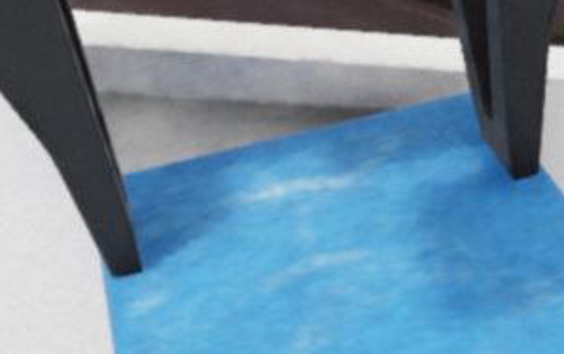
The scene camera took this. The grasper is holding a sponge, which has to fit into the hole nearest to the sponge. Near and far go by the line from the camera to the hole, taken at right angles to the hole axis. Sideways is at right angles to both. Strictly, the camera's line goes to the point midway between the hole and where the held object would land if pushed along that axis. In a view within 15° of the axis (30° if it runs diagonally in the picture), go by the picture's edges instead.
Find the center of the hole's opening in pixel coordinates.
(295, 168)
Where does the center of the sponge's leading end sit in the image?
(299, 183)
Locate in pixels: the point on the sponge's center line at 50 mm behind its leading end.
(349, 300)
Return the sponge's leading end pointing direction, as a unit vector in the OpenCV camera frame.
[-0.19, -0.30, 0.93]
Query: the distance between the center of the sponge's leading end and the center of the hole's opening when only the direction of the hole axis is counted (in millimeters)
15.7 mm
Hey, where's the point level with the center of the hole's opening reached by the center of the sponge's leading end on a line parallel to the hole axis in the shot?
(288, 159)
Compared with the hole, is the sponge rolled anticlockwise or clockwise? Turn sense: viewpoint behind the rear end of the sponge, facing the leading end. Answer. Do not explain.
anticlockwise
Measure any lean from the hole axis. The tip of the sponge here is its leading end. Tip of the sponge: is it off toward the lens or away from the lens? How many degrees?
Toward the lens, 5°
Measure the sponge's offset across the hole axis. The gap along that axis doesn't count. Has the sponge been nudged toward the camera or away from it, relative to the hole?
Toward it
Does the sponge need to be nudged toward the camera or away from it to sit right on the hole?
Away from it
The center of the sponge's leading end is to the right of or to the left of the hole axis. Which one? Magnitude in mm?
left, 0.6 mm
